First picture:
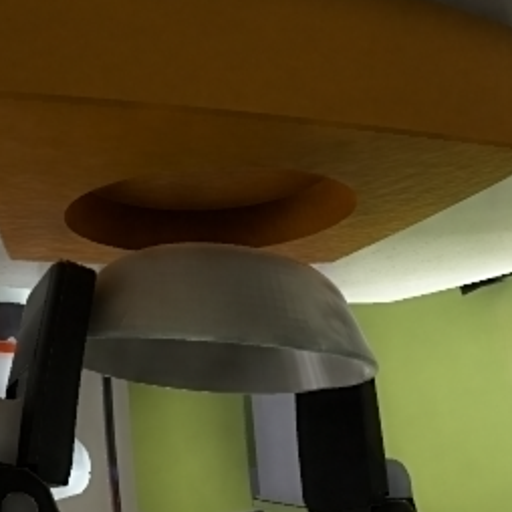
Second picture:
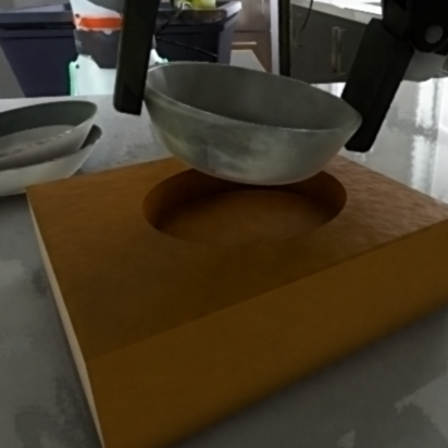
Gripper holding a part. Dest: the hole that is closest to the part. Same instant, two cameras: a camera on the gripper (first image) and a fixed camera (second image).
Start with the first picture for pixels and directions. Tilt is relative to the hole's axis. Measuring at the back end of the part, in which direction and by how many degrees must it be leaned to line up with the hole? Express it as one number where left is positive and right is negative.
-8°
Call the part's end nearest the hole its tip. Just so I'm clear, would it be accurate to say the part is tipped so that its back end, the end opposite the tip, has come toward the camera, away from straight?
Yes
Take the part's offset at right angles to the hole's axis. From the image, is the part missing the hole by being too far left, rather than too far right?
No
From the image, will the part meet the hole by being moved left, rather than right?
Yes
